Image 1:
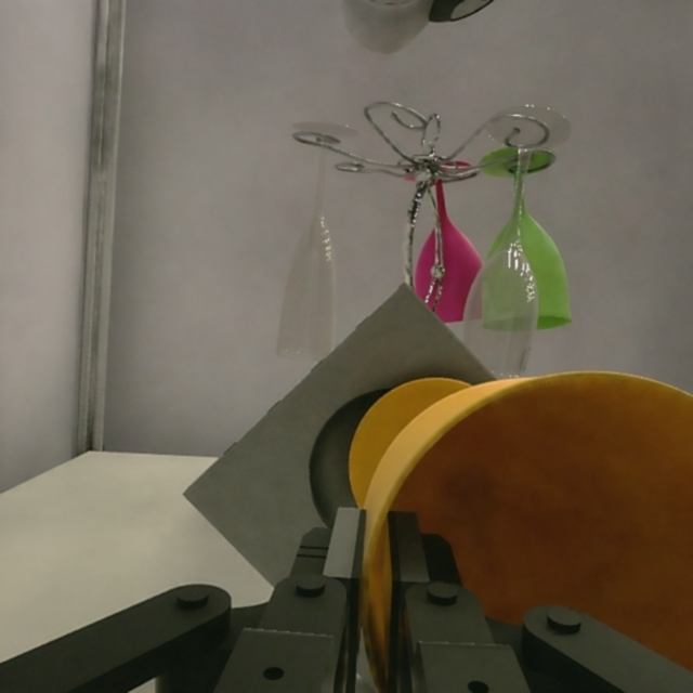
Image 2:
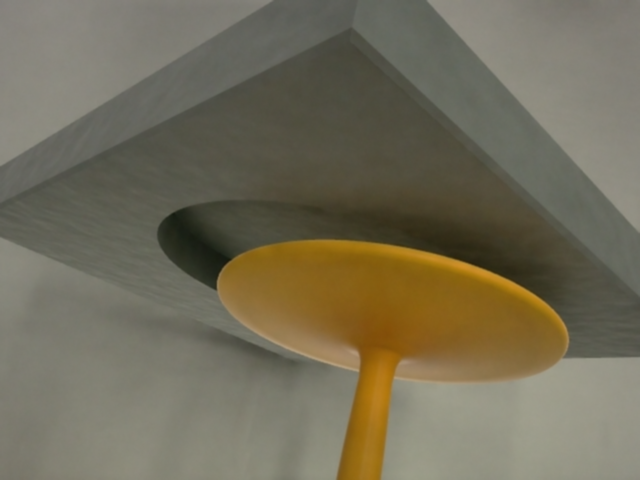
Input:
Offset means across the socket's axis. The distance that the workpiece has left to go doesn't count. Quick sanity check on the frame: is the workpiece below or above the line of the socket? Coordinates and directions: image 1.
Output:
Above
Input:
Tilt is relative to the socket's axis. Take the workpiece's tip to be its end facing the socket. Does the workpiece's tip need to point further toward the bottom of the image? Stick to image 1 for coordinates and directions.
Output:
No
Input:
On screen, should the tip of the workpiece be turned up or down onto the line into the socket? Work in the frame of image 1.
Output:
up
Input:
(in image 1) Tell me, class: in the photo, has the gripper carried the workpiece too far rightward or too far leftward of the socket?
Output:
It has carried it too far rightward.
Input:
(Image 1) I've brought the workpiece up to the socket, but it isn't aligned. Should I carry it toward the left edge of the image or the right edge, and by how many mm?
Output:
The left edge, 17.3 mm
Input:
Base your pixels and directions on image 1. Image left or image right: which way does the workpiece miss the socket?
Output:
Image right
